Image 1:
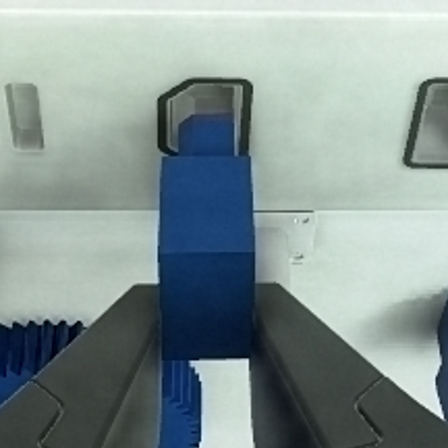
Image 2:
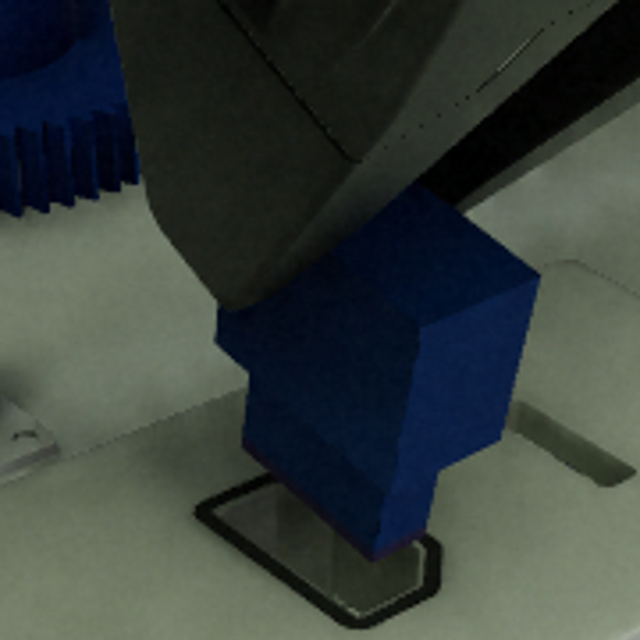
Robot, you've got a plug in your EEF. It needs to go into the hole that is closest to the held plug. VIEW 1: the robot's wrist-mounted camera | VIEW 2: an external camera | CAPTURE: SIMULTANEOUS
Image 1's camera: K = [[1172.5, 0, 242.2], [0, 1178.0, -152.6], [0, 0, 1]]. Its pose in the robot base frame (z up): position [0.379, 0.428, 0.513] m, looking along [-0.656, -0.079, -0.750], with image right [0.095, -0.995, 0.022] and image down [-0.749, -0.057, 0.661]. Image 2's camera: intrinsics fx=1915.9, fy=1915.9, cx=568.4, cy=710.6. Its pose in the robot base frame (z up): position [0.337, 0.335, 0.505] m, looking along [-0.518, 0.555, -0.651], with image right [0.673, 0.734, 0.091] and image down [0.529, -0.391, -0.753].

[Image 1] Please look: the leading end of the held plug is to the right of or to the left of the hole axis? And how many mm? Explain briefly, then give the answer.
Leading end at [206, 155], hole at [205, 125]
Gap along the axis ≈ 6.4 mm
Pushed straight in, it lands at [206, 118]
Its miss has a component of 0.4 px to the right
Scale that way ≈ 6.6 px/mm
Offset = 0.4 / 6.6 = 0.1 mm
=> 0.1 mm right

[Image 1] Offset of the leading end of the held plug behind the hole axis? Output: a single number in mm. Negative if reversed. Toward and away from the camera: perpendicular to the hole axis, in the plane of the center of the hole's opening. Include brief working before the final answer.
Image 1: leading end at [206, 155], hole at [205, 125]
Image 2: leading end at [341, 486], hole at [327, 539]
Let g be the gap along the axis, d the offset away from image 1's camera, and s the offset to the right in image 1
s ≈ 0.1 mm
In image 1 it looks 4.2 mm out along the axis: 0.82 g + 0.58 d = 4.2
In image 2 it looks 1.1 mm across the axis (right is positive): -0.66 d - 0.75 s = 1.1
Solving: g = 6.4 mm, d = -1.8 mm
=> -1.8

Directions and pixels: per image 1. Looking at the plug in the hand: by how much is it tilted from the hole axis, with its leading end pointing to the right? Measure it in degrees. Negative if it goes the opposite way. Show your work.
Leading end at [206, 155]
20 mm back along its center line: [206, 268]
If it were straight, that would be at [205, 283]
The difference has a component of 0.8 px to the right
At about 7.5 px/mm, that's 0.8 / 7.5 = 0.1 mm
Its tail end leans asin(0.1 / 20) = 0° that way
=> 0

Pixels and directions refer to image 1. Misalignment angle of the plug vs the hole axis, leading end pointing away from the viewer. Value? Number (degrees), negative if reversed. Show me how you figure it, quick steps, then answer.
If it were straight, the plug would be seen about 56° from end-on
It's seen about 46° from end-on
Its tail end leans 56 - 46 = 10° toward the viewer, so its leading end points away from the viewer
=> +10
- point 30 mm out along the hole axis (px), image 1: [205, 315]
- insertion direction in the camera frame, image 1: [-0.02, -0.66, 0.75]
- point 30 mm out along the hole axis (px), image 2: [330, 218]
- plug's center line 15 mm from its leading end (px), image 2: [365, 343]
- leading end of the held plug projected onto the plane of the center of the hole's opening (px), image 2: [340, 548]

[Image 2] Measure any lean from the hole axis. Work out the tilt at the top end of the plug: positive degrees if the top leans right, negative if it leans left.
+6°
